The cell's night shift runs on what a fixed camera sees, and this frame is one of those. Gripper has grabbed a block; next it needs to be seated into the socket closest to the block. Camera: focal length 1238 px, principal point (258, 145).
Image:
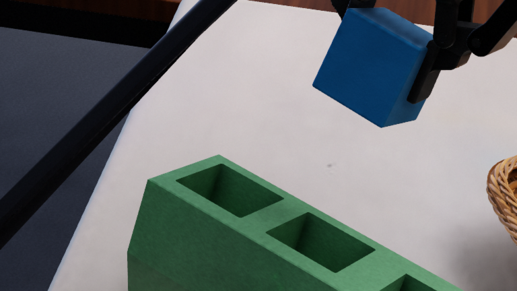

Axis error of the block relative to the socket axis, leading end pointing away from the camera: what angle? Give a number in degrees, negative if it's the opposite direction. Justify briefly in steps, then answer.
If it were straight, the block would be seen about 71° from end-on
It's seen about 75° from end-on
Its tail end leans 75 - 71 = 4° further from the camera, so its leading end points nearer to the camera
=> -4
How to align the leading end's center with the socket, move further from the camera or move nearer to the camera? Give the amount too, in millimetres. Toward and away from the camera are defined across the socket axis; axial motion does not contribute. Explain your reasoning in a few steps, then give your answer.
Leading end at (364, 103), socket at (321, 241)
Gap along the axis ≈ 84.1 mm
Pushed straight in, it lands at (319, 229)
Its miss has a component of 10.3 px further from the camera
Scale that way ≈ 0.73 px/mm
Offset = 10.3 / 0.73 = 14.1 mm
=> Nearer, 14.1 mm
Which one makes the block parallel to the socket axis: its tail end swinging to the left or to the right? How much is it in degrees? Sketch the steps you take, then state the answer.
Leading end at (364, 103)
30 mm back along its center line: (386, 57)
If it were straight, that would be at (380, 56)
The difference has a component of 5.9 px to the right
At about 1.78 px/mm, that's 5.9 / 1.78 = 3.3 mm
Its tail end leans asin(3.3 / 30) = 6° that way, so its leading end points to the left
=> Left, 6 degrees
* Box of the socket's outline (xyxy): [264, 211, 376, 273]
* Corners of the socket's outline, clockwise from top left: (264, 232), (308, 211), (376, 249), (335, 273)
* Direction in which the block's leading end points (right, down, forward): [-0.39, 0.86, 0.33]
